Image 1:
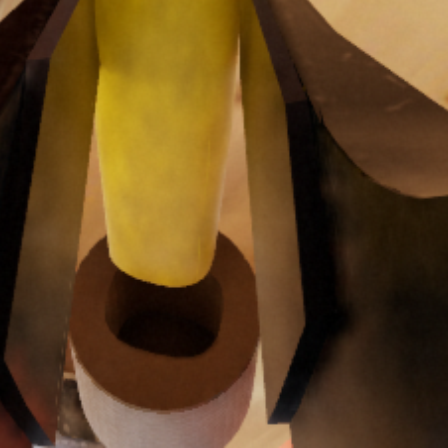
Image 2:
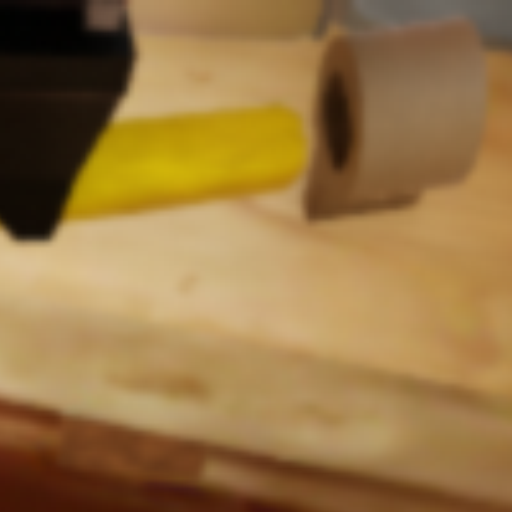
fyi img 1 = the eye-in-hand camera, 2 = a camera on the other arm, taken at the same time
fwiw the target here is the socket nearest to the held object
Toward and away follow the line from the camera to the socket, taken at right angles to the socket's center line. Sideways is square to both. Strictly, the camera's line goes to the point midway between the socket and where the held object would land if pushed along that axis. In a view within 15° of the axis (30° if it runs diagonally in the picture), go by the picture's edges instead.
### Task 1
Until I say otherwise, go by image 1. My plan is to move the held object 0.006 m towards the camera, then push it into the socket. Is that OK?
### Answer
Yes. It's already straight, so go ahead.
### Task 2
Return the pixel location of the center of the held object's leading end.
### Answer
(162, 255)
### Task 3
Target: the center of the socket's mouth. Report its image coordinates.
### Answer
(164, 304)
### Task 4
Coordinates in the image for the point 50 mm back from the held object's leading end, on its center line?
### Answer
(164, 125)
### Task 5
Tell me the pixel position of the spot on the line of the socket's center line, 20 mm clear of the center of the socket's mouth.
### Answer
(163, 261)
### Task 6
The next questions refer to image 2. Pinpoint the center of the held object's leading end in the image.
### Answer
(300, 145)
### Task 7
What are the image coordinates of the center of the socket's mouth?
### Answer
(337, 121)
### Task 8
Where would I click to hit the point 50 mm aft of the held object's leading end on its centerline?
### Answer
(138, 166)
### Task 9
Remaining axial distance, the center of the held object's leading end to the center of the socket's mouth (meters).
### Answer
0.010 m
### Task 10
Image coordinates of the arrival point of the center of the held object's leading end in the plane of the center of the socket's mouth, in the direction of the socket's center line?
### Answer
(332, 140)
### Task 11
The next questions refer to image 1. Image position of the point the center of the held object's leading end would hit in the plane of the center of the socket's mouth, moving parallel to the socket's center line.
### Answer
(162, 276)
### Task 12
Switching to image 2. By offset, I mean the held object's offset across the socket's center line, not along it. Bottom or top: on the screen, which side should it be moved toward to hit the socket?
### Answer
top
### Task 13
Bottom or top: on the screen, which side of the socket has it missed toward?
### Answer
bottom
